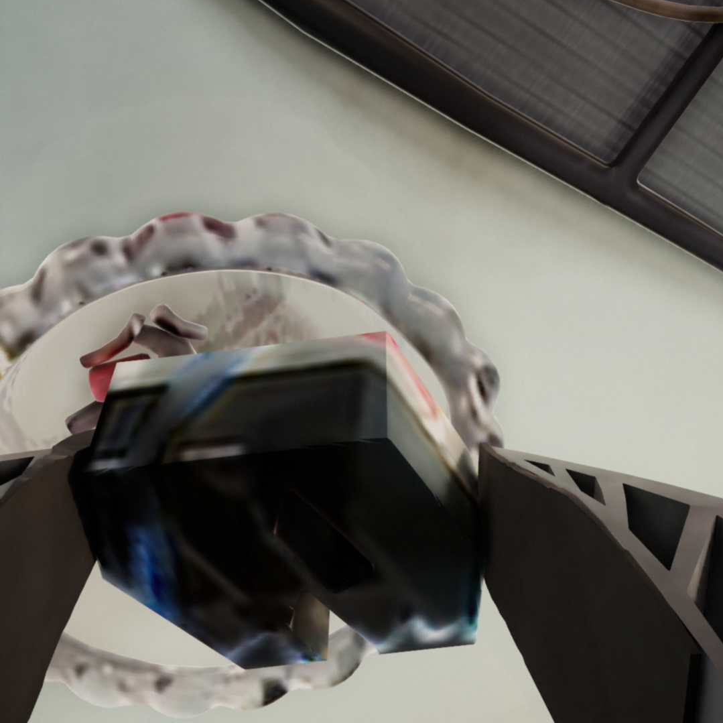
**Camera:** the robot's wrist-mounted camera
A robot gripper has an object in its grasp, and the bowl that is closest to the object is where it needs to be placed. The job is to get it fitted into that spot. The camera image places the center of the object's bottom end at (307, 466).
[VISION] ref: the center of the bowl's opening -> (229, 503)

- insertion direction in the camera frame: [-0.25, -0.43, 0.87]
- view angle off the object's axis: 52°
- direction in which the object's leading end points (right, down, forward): [-0.09, -0.66, 0.75]
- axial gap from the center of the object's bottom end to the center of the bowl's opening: 10.3 mm
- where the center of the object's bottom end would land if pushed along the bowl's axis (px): (298, 425)
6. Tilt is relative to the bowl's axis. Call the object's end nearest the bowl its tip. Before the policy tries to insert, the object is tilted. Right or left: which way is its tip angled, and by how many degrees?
Right, 9 degrees
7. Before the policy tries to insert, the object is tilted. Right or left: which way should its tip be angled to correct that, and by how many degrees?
Left, 9 degrees
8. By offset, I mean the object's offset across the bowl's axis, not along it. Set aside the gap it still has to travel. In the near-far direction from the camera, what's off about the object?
It's too near the camera.
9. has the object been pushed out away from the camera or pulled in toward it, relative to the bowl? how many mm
pulled in toward the camera, 11.8 mm
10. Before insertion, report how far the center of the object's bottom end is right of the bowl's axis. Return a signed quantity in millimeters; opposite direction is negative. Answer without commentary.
11.6
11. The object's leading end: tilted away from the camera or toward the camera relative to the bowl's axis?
toward
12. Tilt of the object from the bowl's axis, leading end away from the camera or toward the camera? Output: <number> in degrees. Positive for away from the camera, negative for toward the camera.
-15
